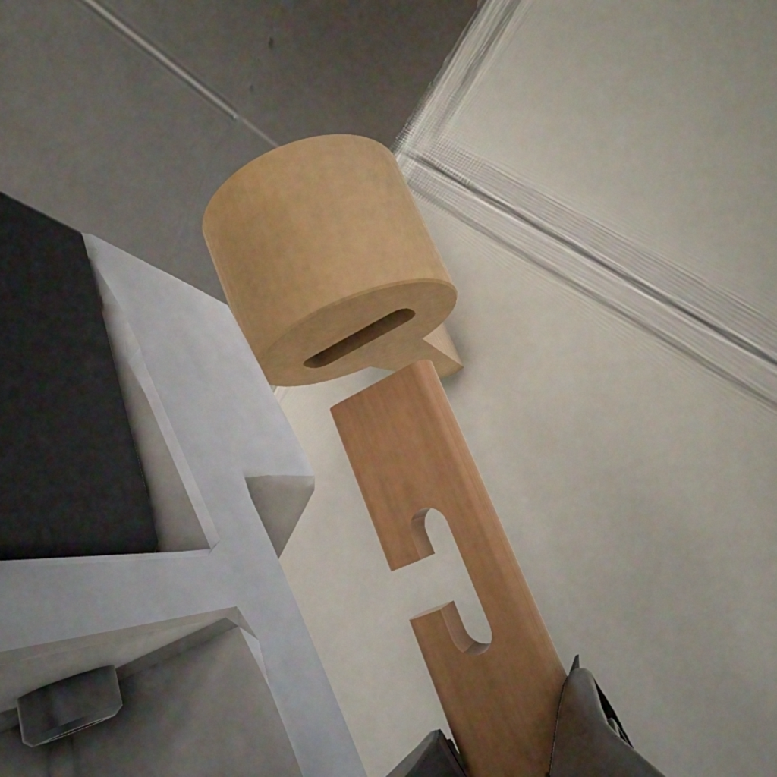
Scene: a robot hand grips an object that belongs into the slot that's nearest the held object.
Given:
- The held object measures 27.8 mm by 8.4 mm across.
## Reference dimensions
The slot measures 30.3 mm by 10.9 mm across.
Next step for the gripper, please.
Twist the object 4° clockwise, as seen from its rear end. Then guide it straight in.
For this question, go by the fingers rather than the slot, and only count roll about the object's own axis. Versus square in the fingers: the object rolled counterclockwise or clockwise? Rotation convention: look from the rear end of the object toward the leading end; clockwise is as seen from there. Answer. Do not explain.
counterclockwise
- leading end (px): [379, 386]
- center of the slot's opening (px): [358, 339]
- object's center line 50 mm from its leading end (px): [462, 591]
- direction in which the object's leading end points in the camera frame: [-0.37, -0.90, 0.25]
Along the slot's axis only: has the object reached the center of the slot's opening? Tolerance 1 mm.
no
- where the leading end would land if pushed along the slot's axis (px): [360, 339]
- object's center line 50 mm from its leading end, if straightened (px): [464, 590]
